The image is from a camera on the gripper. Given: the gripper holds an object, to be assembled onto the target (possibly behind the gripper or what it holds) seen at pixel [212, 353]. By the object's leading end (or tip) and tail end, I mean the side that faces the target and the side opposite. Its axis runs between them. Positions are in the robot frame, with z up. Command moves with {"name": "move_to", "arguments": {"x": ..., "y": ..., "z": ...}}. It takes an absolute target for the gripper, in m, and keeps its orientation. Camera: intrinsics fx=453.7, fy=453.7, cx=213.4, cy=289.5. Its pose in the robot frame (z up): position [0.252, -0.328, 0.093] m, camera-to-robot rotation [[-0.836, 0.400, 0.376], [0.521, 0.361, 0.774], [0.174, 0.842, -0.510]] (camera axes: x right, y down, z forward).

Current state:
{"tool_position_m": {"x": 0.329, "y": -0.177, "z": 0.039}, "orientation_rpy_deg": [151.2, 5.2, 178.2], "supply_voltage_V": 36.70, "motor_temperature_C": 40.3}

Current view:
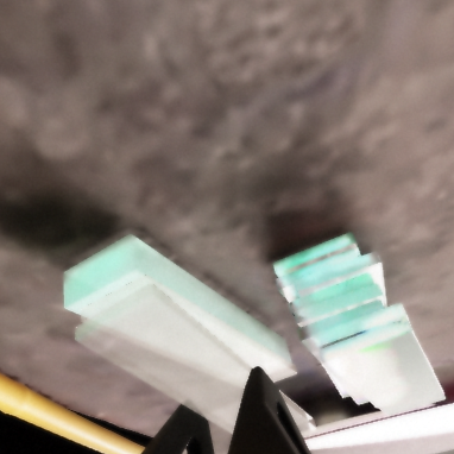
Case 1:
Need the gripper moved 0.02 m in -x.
{"name": "move_to", "arguments": {"x": 0.309, "y": -0.177, "z": 0.039}}
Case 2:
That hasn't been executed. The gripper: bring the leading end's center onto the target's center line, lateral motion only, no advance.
{"name": "move_to", "arguments": {"x": 0.333, "y": -0.169, "z": 0.039}}
